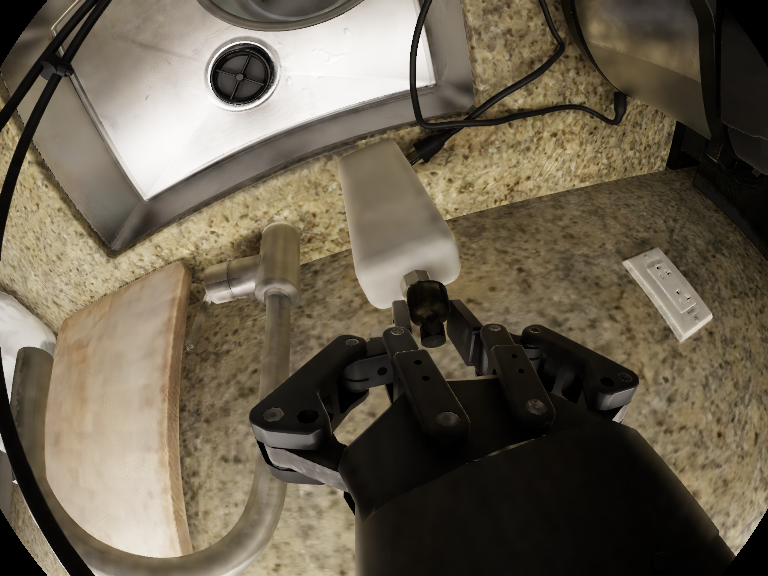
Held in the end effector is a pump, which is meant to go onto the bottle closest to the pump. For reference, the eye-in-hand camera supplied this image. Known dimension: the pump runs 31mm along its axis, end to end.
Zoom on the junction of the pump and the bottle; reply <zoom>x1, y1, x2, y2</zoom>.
<zoom>370, 270, 480, 380</zoom>
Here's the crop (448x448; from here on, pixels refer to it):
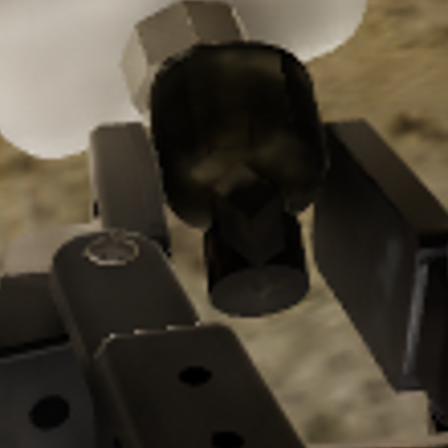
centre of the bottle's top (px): [199, 89]
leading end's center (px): [230, 96]
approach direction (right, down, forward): [-0.18, -0.72, 0.67]
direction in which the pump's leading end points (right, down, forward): [-0.05, -0.81, 0.58]
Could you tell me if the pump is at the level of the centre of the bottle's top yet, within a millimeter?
no
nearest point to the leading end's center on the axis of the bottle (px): [210, 122]
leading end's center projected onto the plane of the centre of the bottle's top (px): [218, 64]
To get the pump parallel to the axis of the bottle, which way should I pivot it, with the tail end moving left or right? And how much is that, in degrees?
right, 9°
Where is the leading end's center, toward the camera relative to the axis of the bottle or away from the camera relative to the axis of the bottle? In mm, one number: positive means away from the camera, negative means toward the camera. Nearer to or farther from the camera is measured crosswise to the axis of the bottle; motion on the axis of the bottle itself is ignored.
-3.9
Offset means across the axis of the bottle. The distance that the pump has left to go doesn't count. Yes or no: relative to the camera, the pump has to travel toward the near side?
No
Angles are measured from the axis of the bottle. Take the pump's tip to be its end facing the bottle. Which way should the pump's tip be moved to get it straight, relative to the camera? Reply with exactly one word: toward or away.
away
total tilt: 10°
